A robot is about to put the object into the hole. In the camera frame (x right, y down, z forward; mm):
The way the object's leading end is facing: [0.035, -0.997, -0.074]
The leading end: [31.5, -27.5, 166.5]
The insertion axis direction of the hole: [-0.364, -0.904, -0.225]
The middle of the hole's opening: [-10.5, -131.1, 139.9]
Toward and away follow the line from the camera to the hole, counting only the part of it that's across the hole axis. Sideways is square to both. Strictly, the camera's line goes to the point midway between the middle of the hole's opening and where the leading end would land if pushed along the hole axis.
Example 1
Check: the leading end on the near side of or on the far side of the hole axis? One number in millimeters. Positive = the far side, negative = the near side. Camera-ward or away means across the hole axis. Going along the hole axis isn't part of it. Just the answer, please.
0.8
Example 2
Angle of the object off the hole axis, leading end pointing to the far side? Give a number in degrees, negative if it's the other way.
14
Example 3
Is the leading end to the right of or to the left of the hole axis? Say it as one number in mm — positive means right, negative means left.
0.0
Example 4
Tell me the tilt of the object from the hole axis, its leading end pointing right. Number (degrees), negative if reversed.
21
